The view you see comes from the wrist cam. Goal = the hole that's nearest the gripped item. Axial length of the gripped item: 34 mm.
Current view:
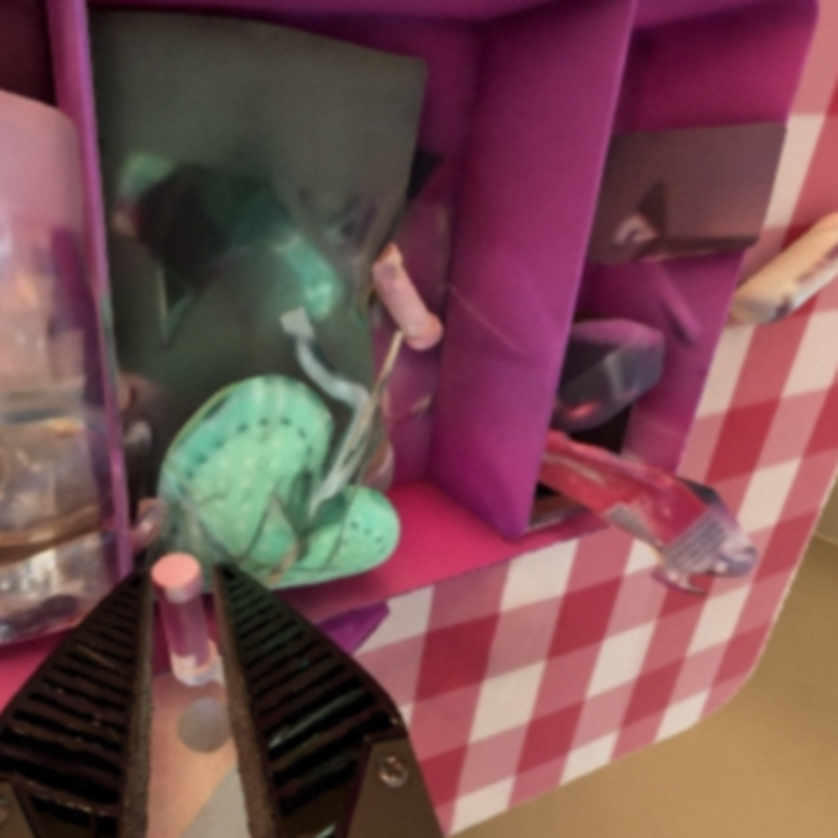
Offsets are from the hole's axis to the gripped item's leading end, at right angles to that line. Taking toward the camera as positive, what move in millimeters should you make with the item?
4.3 mm
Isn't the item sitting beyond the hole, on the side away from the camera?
Yes
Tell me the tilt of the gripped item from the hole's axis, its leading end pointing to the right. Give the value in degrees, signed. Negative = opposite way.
-1
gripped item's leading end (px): [196, 667]
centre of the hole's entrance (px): [205, 724]
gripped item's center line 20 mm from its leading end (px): [188, 609]
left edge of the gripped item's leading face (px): [173, 671]
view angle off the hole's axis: 36°
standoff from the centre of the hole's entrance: 0.0164 m
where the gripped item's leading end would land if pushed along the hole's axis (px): [203, 709]
